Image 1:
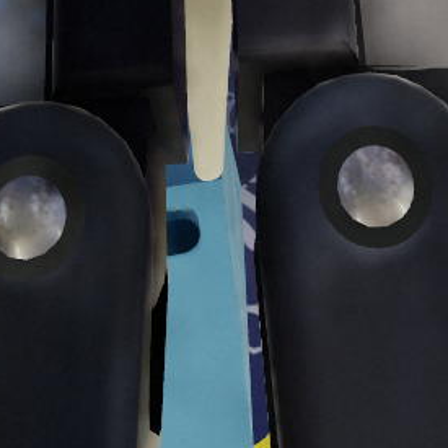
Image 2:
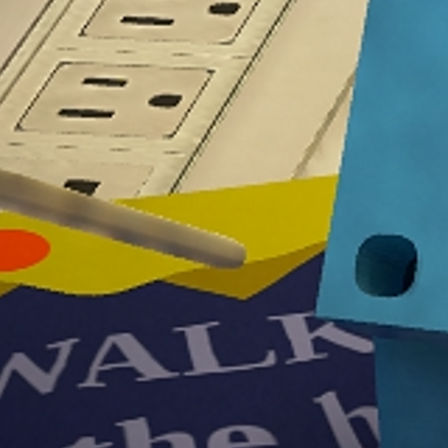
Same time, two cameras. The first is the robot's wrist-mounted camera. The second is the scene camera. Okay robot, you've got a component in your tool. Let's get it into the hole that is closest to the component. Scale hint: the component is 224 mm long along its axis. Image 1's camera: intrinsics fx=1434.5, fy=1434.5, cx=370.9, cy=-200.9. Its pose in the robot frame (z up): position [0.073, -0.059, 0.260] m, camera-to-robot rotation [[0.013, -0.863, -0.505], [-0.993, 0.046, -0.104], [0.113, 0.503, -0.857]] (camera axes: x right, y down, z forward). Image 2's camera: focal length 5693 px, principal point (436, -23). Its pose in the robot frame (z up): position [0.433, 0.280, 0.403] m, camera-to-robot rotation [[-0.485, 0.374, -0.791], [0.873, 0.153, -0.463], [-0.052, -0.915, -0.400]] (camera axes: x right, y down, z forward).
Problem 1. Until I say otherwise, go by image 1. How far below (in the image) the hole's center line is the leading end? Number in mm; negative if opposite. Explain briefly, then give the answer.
Leading end at (208, 170), hole at (173, 230)
Gap along the axis ≈ 26.1 mm
Pushed straight in, it lands at (210, 201)
Its miss has a component of 29.8 px up in the image
Scale that way ≈ 6.13 px/mm
Offset = 29.8 / 6.13 = 4.9 mm
Answer: -4.9
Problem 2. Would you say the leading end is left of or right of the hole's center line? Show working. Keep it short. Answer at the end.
Leading end at (208, 170), hole at (173, 230)
Gap along the axis ≈ 26.1 mm
Pushed straight in, it lands at (210, 201)
Its miss has a component of 35.3 px right
Scale that way ≈ 5.99 px/mm
Offset = 35.3 / 5.99 = 5.9 mm
Answer: right
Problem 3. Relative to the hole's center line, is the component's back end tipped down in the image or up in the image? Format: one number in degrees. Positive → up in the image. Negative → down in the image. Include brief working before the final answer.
Leading end at (208, 170)
50 mm back along its center line: (205, 76)
If it were straight, that would be at (204, 88)
The difference has a component of 12.4 px up in the image
At about 8.14 px/mm, that's 12.4 / 8.14 = 1.5 mm
Its back end leans asin(1.5 / 50) = 2° that way, so its leading end points down in the image
Answer: 2
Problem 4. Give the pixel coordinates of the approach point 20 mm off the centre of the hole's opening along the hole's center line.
(169, 209)
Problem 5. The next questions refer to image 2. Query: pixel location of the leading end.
(235, 256)
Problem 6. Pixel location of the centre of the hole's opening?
(385, 265)
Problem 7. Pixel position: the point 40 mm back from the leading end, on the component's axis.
(65, 207)
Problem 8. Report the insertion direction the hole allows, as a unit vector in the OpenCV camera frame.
[0.44, 0.21, 0.87]
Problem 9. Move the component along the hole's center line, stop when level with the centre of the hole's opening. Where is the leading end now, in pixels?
(334, 290)
